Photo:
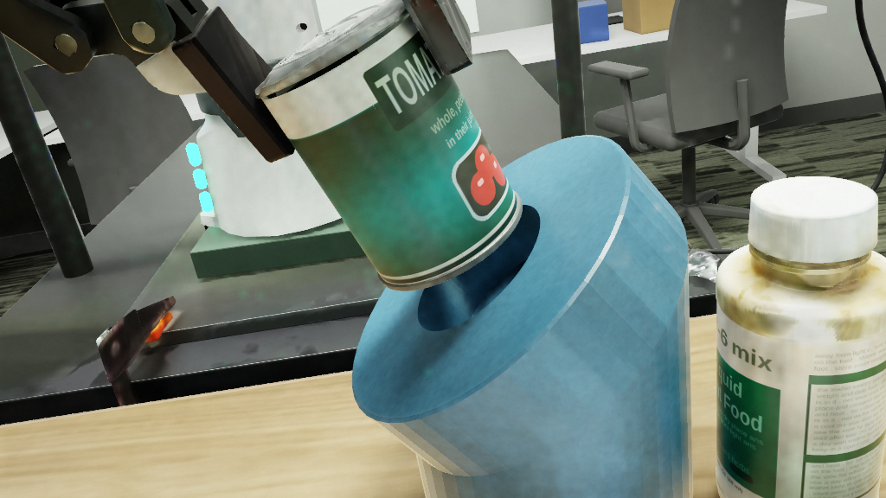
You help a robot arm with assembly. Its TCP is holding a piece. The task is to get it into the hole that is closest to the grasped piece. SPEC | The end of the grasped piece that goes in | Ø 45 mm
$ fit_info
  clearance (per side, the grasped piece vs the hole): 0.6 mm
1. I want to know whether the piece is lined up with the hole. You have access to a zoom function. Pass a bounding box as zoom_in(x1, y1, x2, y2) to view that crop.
zoom_in(120, 0, 550, 430)
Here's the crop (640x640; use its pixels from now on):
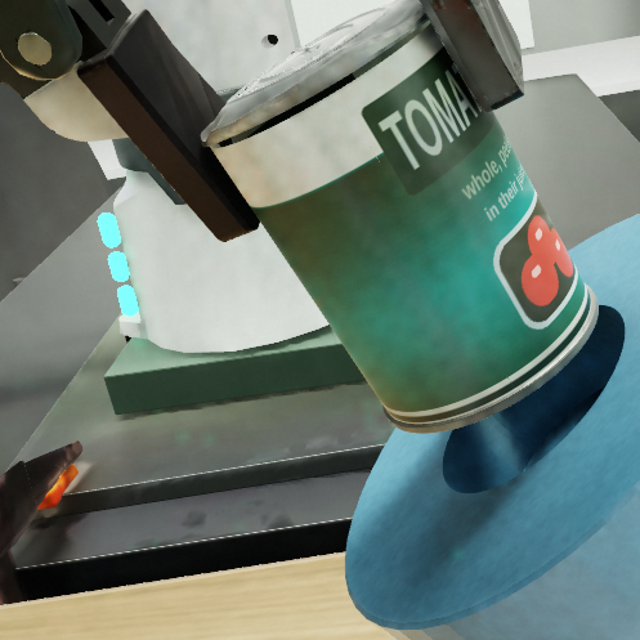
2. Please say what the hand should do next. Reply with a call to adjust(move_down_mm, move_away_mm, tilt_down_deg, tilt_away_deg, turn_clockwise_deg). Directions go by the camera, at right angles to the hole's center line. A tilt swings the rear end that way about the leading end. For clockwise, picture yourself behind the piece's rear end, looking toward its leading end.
adjust(0.3, -0.8, 14, 4, 0)
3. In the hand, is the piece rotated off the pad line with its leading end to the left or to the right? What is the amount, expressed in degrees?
0 degrees
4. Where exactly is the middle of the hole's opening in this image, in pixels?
(529, 395)
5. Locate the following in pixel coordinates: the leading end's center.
(490, 355)
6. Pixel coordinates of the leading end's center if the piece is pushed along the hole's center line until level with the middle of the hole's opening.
(529, 393)
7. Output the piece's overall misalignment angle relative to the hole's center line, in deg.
15 degrees
